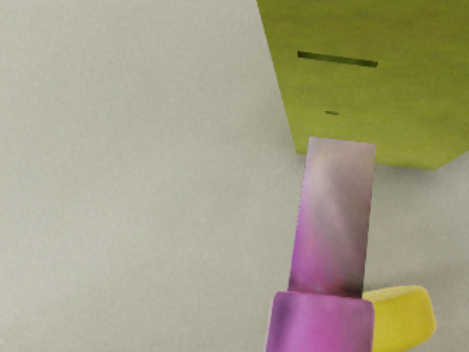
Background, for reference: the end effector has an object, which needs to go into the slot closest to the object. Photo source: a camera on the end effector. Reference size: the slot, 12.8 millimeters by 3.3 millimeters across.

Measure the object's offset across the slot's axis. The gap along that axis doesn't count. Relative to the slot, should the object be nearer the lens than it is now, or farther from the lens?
Nearer
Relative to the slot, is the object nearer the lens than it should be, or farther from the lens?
Farther
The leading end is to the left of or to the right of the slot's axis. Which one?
right
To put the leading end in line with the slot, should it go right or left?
left
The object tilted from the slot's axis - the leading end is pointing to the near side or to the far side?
far side
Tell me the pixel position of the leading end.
[342, 141]
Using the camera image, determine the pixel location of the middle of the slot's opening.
[337, 59]
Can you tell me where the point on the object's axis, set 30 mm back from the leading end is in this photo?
[321, 321]
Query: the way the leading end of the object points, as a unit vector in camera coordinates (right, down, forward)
[0.09, -0.92, 0.38]
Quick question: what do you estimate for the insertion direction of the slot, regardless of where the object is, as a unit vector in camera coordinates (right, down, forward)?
[0.12, -0.99, 0.03]
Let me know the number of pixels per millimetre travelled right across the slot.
6.3
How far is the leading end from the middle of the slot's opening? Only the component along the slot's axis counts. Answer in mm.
13 mm
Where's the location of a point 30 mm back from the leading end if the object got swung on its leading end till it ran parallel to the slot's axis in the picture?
[320, 324]
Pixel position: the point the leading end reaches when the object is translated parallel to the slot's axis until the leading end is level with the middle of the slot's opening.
[351, 66]
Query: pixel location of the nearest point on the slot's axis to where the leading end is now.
[328, 136]
